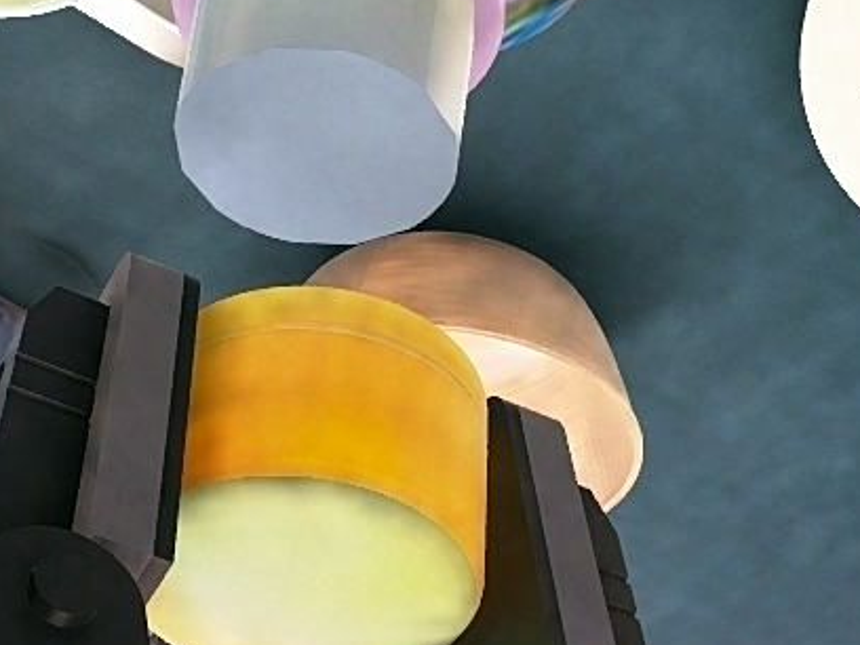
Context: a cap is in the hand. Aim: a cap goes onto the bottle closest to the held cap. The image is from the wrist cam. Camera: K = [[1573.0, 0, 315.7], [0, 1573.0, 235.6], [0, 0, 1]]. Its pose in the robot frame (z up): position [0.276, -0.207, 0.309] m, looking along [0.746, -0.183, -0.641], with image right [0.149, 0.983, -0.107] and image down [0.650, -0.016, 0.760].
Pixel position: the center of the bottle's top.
(315, 152)
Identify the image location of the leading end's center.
(315, 404)
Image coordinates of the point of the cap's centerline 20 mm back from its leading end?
(298, 584)
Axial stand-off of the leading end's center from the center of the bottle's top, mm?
18.0 mm
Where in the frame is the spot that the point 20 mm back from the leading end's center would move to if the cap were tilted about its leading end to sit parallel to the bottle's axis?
(290, 597)
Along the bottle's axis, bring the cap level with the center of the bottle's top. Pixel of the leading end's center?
(334, 257)
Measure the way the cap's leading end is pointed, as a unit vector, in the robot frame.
[0.11, -0.05, -0.99]
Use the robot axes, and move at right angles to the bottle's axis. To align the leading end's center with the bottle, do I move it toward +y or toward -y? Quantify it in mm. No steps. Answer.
+y, 0.4 mm
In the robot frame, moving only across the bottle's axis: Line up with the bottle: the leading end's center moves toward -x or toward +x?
-x
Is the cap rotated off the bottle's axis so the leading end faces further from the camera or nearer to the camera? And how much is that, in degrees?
further, 7°
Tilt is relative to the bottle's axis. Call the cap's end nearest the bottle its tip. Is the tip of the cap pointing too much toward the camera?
No
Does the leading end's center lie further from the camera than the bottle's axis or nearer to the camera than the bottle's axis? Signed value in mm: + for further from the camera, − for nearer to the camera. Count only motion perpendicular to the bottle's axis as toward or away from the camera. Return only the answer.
+15.0
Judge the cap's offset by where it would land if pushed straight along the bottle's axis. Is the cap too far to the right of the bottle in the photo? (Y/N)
Y
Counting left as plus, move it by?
3.2 mm
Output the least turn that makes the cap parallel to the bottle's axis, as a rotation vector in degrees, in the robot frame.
[3, 6, 0]
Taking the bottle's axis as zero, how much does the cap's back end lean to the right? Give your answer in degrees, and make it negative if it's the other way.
+1
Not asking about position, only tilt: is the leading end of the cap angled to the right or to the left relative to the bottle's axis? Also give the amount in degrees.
left, 1°
